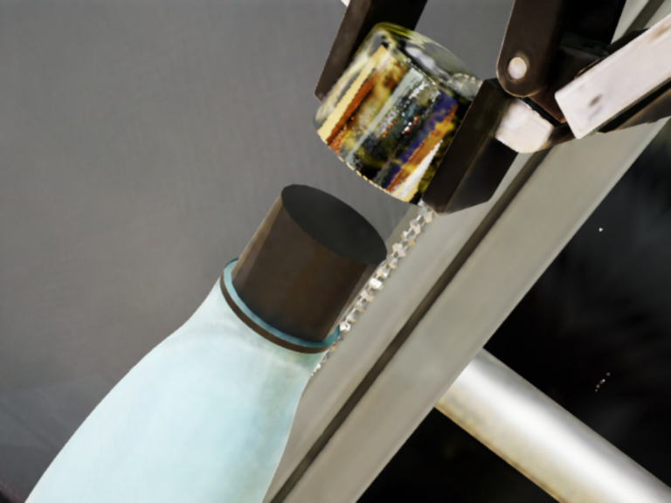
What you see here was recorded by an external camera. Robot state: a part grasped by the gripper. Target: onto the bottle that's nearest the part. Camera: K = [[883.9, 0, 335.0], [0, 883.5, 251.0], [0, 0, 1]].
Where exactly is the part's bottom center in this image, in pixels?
(373, 158)
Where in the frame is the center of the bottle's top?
(335, 222)
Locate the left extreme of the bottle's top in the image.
(283, 187)
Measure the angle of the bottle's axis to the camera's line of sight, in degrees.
67 degrees
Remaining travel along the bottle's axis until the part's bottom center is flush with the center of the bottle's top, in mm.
20.9 mm
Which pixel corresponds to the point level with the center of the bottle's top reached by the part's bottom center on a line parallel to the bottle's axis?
(332, 220)
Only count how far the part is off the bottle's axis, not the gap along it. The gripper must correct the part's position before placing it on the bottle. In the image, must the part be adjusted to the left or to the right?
To the right
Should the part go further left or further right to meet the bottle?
right
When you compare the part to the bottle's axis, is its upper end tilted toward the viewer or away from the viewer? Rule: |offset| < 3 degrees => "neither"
neither
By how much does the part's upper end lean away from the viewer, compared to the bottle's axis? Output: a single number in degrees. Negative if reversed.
+1
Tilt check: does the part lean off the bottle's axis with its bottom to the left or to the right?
Left
